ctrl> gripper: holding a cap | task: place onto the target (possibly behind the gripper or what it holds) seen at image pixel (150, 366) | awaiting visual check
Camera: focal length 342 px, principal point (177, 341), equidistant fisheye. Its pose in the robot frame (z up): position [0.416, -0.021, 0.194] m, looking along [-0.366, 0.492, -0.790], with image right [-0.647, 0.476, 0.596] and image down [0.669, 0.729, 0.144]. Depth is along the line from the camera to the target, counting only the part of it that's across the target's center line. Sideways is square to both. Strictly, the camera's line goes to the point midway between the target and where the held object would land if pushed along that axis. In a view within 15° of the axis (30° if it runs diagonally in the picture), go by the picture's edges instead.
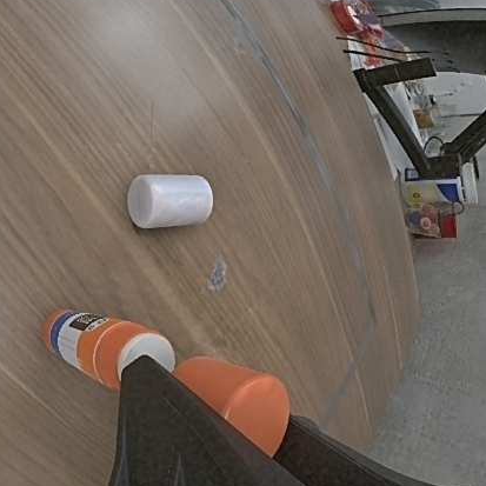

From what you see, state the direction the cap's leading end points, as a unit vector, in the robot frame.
[-0.01, 0.00, -1.00]
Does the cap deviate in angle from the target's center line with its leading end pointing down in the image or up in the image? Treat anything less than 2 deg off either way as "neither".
neither
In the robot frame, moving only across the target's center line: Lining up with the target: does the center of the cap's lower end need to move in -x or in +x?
-x
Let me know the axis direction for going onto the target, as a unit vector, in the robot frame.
[0.00, 0.00, -1.00]
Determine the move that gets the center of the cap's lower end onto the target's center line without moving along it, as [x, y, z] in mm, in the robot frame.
[-4.1, -3.5, 0.0]
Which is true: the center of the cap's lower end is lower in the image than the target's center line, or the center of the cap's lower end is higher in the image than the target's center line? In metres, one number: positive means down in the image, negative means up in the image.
0.0052
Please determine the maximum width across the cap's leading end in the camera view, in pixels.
94 px
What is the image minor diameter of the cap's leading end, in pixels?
68 px
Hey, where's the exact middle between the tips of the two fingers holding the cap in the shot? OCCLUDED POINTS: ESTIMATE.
(172, 369)
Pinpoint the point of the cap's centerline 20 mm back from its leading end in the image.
(246, 424)
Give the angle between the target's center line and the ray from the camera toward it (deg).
34.7 deg
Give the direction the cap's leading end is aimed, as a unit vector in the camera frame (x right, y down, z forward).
[-0.59, -0.15, 0.79]
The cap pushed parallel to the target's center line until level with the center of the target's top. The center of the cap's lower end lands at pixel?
(147, 381)
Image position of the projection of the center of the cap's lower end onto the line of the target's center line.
(198, 384)
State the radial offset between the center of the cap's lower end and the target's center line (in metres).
0.0054 m
